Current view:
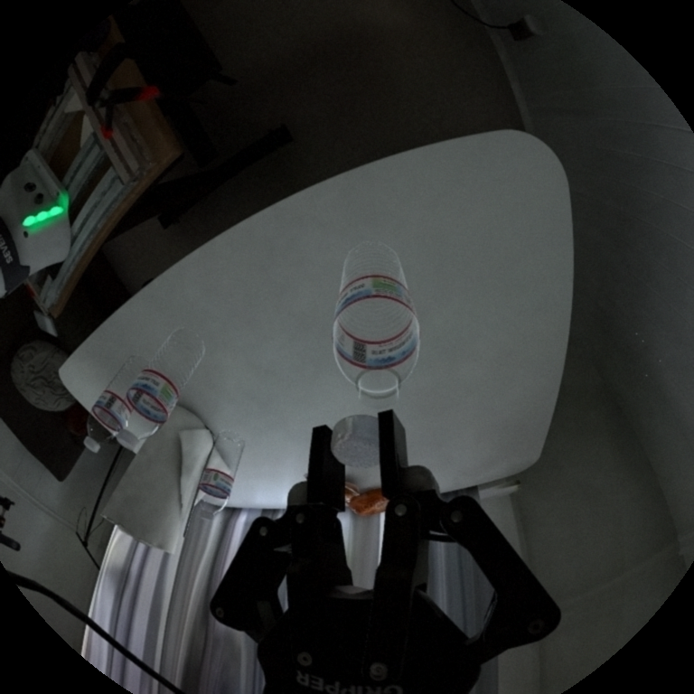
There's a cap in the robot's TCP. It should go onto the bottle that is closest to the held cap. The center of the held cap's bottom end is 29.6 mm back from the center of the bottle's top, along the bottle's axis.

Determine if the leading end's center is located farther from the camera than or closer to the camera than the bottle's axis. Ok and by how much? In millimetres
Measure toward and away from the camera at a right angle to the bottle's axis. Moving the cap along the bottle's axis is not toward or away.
closer, 6.6 mm

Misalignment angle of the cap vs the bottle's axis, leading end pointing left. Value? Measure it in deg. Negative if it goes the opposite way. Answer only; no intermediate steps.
-2.0
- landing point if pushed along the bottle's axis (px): (363, 389)
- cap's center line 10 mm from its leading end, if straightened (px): (361, 451)
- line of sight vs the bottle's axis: 48.8°
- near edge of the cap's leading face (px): (361, 413)
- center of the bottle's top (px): (378, 396)
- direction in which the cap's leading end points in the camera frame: [0.09, -0.54, 0.84]

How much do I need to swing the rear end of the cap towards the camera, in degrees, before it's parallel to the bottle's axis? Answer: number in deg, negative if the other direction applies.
-5.8
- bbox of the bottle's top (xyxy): [359, 383, 398, 409]
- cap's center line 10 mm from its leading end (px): (360, 450)
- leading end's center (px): (362, 433)
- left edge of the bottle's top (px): (359, 397)
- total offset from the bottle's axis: 11.0 mm
